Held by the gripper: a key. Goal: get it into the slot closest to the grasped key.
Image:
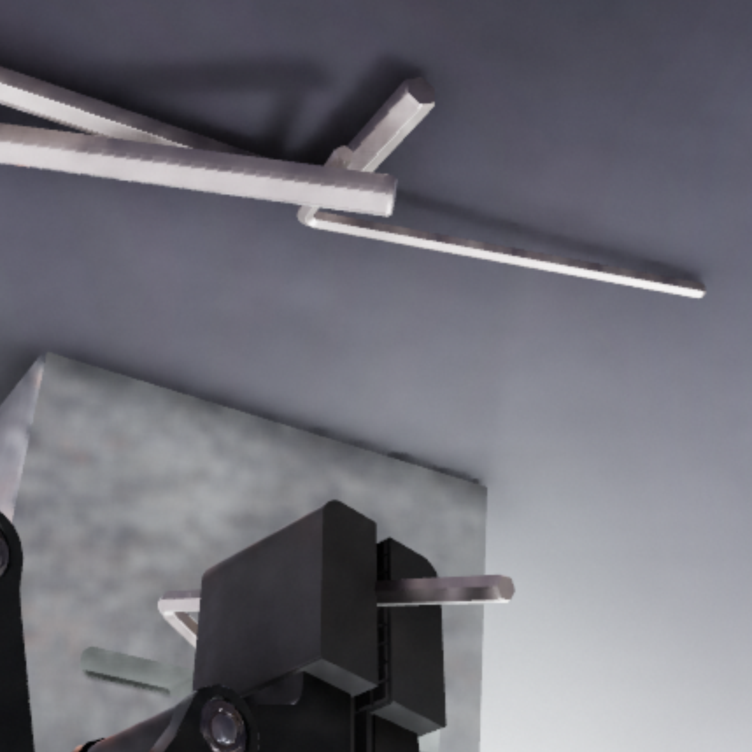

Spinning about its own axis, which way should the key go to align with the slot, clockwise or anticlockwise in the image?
It should go anticlockwise.
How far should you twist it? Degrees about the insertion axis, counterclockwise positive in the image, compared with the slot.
+23
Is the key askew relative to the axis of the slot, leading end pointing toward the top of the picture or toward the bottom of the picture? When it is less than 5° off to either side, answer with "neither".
Up
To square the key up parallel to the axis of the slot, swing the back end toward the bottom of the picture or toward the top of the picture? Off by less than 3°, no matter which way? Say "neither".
Up
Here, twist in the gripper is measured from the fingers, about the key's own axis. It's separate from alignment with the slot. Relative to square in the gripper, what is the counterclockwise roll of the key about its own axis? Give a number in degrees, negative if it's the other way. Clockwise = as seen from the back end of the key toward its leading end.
-16
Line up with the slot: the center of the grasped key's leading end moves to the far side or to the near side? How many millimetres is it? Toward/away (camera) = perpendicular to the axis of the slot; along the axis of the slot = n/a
2.9 mm to the far side
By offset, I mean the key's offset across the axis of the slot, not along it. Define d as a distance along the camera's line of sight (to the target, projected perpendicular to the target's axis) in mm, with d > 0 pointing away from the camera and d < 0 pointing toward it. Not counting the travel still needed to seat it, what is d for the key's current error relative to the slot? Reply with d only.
-2.9
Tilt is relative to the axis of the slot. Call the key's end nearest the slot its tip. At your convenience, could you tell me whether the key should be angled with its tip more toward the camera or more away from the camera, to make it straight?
Away
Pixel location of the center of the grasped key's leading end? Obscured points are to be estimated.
(197, 641)
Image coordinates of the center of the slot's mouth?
(143, 673)
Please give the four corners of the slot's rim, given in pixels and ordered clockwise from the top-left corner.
(83, 644), (206, 672), (202, 702), (77, 674)
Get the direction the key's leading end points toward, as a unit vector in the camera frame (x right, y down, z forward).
[-0.60, 0.17, 0.78]
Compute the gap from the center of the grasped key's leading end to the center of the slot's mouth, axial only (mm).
25.5
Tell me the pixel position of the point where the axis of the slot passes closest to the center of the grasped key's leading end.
(218, 635)
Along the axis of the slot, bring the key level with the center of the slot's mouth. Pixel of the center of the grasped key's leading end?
(123, 678)
